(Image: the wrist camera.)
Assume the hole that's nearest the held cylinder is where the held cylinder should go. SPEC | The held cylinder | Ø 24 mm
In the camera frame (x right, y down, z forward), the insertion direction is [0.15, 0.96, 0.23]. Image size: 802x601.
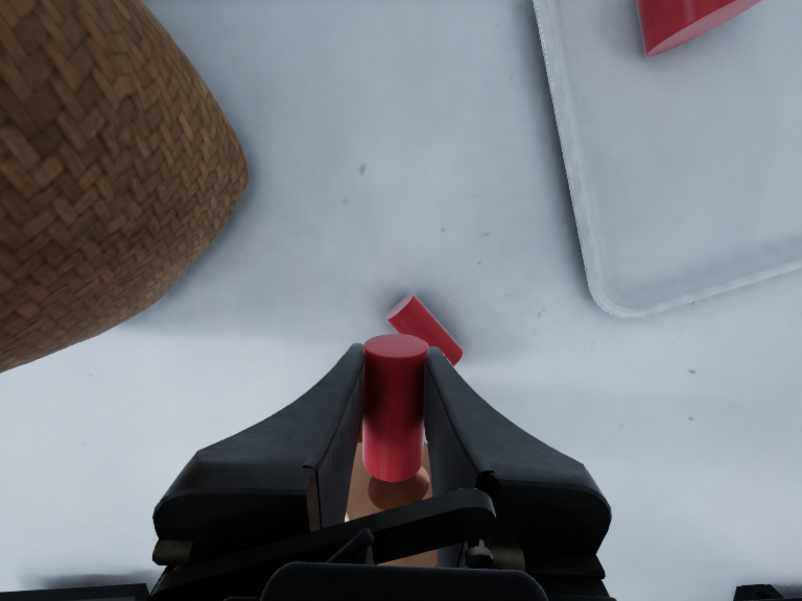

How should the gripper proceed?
Swing the held cylinder's back end 11° left, pivoting on its leading end. Move the held cylinder 2 mm farther from the camera. Then push it straight in.

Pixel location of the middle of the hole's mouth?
(398, 483)

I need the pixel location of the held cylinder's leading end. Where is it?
(392, 458)

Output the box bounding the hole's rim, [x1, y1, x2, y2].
[367, 460, 429, 511]

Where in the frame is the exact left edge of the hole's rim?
(367, 491)

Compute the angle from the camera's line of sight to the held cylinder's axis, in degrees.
49°

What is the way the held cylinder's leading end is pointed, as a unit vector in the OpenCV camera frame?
[-0.03, 0.97, 0.23]

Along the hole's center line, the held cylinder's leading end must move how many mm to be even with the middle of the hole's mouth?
14 mm

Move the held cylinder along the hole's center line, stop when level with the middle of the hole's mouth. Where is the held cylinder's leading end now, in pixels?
(398, 486)

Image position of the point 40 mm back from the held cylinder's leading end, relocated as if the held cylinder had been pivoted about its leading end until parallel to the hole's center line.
(375, 368)
